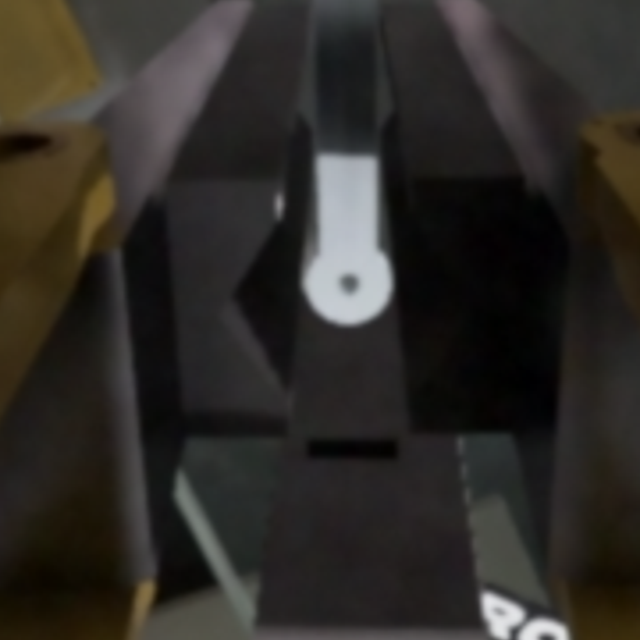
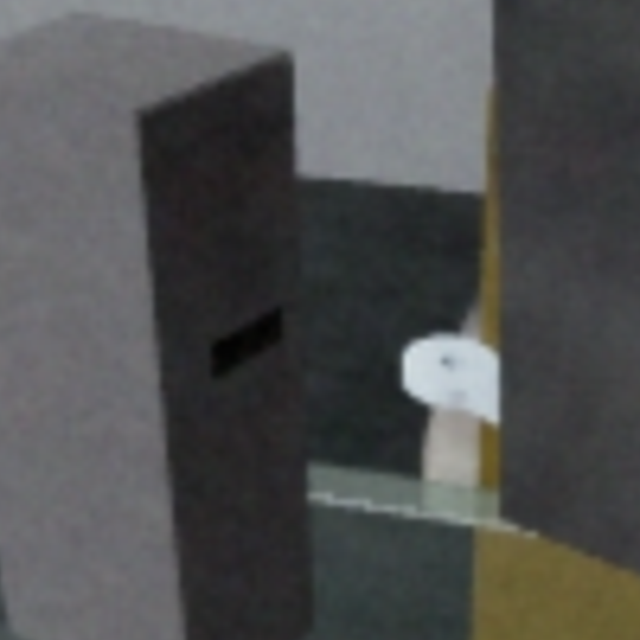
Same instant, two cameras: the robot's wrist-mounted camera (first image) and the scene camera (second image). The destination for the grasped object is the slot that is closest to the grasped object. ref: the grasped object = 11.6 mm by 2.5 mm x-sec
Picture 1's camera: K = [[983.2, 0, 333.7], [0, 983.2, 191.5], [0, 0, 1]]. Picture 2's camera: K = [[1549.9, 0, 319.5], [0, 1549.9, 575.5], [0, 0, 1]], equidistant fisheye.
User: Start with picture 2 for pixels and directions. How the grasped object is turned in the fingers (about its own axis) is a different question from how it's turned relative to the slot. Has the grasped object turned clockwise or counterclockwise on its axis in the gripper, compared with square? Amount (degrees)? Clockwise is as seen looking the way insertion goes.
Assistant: 0°

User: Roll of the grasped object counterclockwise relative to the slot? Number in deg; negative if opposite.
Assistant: 1

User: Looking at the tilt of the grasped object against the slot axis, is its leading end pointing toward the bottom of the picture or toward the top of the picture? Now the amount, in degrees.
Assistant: 6° up

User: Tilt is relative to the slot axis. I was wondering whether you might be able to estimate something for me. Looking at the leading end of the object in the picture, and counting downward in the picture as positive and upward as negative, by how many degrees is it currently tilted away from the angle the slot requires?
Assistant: -6°

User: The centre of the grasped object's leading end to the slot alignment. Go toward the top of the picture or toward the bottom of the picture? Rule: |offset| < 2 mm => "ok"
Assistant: down

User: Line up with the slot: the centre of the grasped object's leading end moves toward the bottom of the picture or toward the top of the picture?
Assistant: down

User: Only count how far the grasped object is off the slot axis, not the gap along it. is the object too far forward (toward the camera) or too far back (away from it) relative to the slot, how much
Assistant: too far forward, 3.4 mm

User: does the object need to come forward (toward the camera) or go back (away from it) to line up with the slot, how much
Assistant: back, 3.4 mm
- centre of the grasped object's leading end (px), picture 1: (349, 320)
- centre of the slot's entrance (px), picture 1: (352, 448)
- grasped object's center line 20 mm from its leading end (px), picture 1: (347, 182)
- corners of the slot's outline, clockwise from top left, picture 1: (307, 438), (397, 439), (398, 459), (305, 458)
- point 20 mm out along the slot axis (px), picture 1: (351, 336)
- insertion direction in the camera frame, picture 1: [0.01, 0.93, 0.36]
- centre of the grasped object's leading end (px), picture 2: (412, 352)
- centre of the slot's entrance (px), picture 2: (248, 342)
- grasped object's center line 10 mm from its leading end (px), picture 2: (481, 385)
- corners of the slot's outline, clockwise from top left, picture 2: (210, 345), (281, 304), (283, 339), (213, 380)
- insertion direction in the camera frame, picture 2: [-0.79, -0.34, 0.51]
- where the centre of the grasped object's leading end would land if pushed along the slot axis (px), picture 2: (246, 298)
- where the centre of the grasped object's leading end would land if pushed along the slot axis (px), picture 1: (350, 474)
